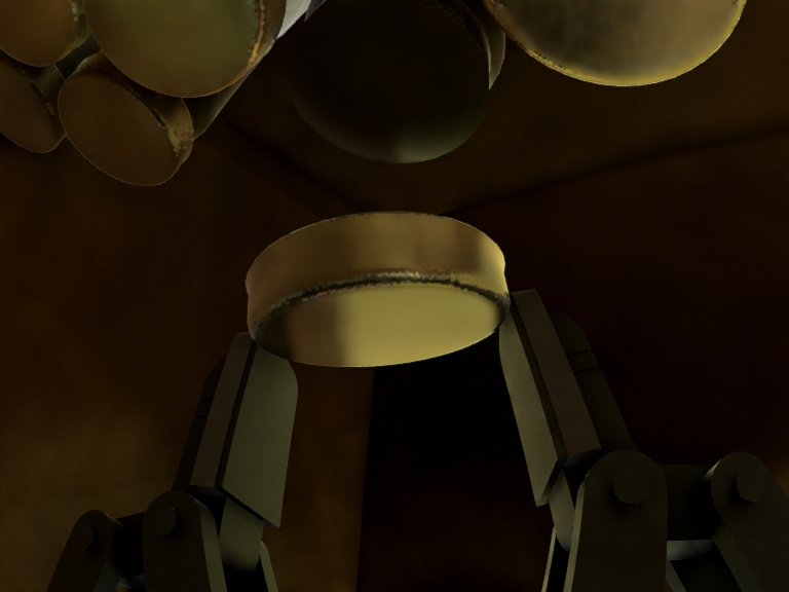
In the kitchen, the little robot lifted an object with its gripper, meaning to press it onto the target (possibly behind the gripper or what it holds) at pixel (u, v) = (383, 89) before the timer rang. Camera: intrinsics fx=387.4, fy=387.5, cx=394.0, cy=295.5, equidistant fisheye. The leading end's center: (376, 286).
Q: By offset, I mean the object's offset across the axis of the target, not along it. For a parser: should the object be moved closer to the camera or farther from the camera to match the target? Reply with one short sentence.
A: It should be moved closer to the camera.

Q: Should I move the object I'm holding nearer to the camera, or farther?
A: I should move it nearer.

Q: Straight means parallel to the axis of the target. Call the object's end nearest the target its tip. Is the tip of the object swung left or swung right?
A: It's swung left.
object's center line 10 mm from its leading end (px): (380, 333)
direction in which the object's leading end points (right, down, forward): [-0.10, -0.91, 0.40]
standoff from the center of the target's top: 33 mm
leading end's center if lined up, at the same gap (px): (339, 209)
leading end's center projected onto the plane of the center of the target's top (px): (404, 169)
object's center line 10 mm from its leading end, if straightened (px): (365, 332)
